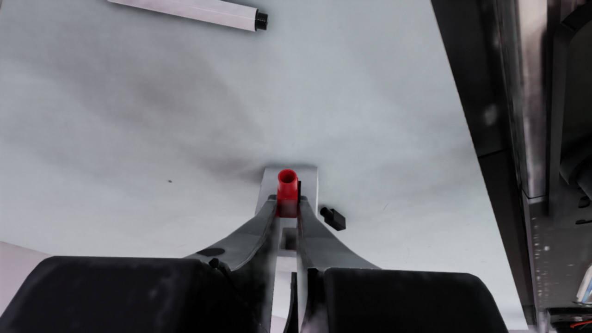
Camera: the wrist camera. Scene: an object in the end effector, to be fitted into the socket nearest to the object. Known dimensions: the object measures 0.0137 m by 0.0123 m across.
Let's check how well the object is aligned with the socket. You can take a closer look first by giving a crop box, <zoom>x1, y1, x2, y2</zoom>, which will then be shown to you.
<zoom>230, 150, 370, 290</zoom>
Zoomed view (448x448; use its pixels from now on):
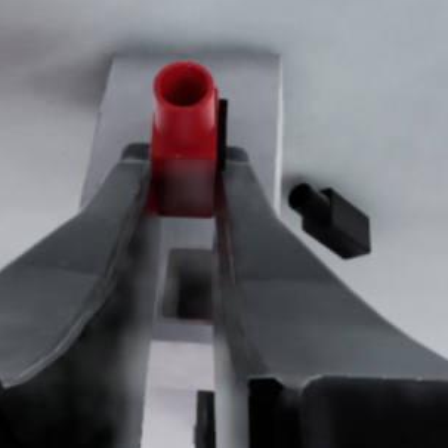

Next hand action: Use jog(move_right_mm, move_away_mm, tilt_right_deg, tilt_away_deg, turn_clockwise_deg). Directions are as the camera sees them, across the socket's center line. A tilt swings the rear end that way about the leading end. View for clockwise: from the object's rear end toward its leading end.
jog(-3.1, -7.4, -4, 5, 3)

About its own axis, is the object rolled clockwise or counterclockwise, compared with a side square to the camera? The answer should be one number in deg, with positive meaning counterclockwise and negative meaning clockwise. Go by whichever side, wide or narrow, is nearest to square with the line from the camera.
-5

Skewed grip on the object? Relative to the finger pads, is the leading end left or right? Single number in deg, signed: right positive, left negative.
0

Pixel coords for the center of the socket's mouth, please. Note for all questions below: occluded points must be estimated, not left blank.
(197, 283)

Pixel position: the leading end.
(191, 183)

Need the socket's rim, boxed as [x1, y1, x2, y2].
[160, 247, 233, 321]

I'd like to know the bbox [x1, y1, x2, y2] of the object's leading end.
[156, 150, 225, 219]

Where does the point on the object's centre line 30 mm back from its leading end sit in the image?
(189, 97)

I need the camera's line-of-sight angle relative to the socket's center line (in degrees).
24°

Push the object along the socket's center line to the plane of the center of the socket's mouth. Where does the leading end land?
(204, 247)

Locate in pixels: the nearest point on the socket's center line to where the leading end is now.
(183, 223)

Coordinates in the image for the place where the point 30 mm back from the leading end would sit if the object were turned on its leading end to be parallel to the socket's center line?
(171, 86)

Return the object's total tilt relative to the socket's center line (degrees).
7°
